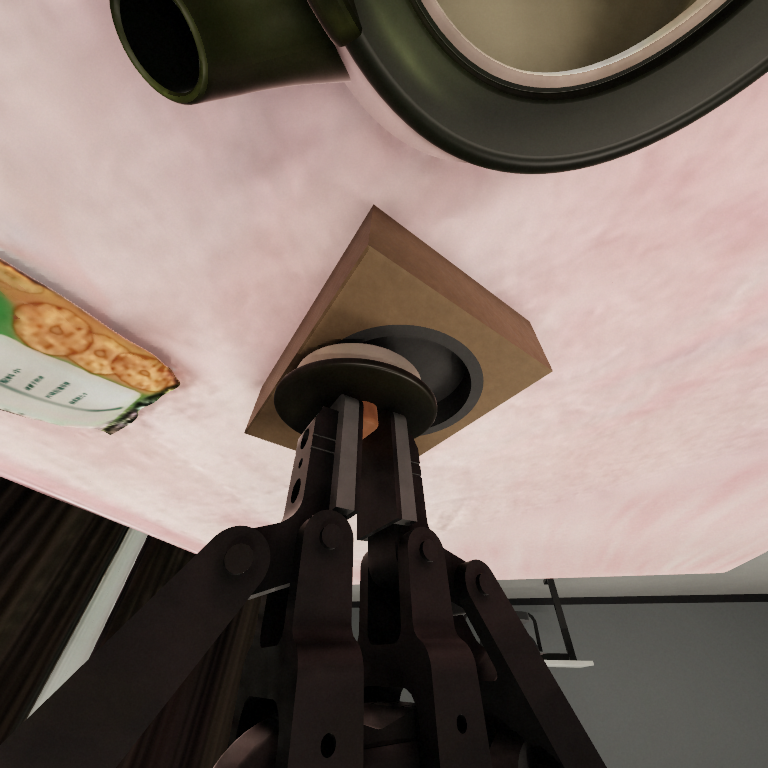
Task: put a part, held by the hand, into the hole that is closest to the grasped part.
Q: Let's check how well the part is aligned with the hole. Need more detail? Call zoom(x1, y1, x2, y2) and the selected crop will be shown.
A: zoom(180, 160, 550, 530)
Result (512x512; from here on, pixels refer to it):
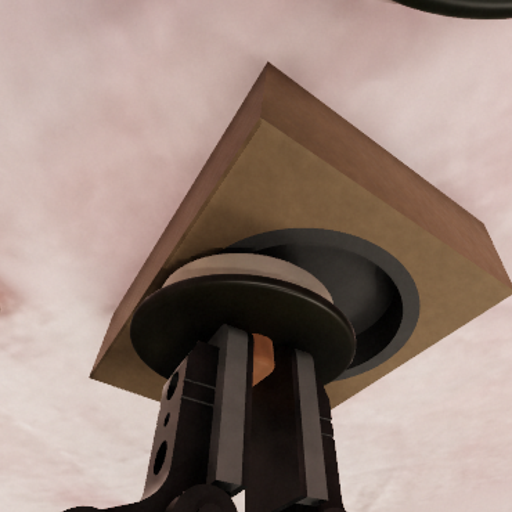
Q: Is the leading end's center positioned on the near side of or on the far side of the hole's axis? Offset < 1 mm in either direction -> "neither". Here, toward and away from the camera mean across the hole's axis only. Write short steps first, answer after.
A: Leading end at (247, 311), hole at (301, 321)
Gap along the axis ≈ 4.0 mm
Pushed straight in, it lands at (248, 301)
Its miss has a component of 16.9 px to the near side
Scale that way ≈ 2.27 px/mm
Offset = 16.9 / 2.27 = 7.4 mm
Answer: Near side
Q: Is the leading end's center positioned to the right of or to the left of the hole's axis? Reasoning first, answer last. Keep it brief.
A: Leading end at (247, 311), hole at (301, 321)
Gap along the axis ≈ 4.0 mm
Pushed straight in, it lands at (248, 301)
Its miss has a component of 54.0 px left
Scale that way ≈ 3.38 px/mm
Offset = 54.0 / 3.38 = 16.0 mm
Answer: Left
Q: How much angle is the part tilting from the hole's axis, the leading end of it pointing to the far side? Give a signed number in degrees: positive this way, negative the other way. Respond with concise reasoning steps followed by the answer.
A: If it were straight, the part would be seen about 48° from end-on
It's seen about 54° from end-on
Its tail end leans 54 - 48 = 6° to the far side, so its leading end points to the near side
Answer: -6
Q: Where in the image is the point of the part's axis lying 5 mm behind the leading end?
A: (246, 326)
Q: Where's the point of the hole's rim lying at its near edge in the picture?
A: (310, 243)
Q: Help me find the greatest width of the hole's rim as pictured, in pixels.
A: 200 px
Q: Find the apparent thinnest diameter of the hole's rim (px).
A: 133 px
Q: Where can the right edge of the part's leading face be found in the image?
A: (333, 315)
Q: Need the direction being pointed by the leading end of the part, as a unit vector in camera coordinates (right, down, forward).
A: [0.03, -0.80, 0.59]
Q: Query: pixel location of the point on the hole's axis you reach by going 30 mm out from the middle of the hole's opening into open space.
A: (302, 409)
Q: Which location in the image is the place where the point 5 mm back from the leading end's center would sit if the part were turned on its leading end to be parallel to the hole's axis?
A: (246, 325)
